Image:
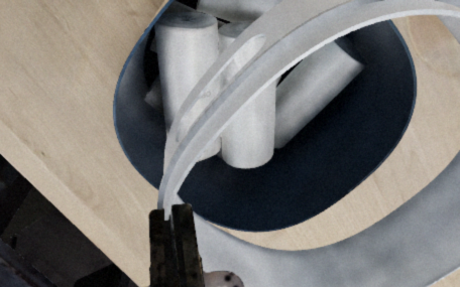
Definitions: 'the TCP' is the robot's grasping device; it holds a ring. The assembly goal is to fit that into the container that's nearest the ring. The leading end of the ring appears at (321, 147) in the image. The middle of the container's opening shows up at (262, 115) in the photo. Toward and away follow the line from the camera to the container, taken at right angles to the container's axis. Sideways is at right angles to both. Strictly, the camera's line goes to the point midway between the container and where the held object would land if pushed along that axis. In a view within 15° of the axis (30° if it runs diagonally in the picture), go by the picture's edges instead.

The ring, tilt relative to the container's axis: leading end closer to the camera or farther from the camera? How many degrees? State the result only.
closer, 9 degrees

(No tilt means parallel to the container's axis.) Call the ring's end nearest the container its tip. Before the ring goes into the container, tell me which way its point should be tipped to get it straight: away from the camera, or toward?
Away

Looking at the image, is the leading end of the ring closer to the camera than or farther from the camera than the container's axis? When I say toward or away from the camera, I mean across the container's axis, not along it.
farther

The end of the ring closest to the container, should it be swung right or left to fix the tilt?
It should be swung right.

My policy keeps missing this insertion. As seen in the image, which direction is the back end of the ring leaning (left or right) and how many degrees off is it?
Right, 2 degrees
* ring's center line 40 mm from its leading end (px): (362, 211)
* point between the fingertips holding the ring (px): (172, 221)
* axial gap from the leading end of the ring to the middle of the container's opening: 23.7 mm
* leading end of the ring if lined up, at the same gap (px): (270, 137)
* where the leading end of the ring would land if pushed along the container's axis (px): (308, 124)
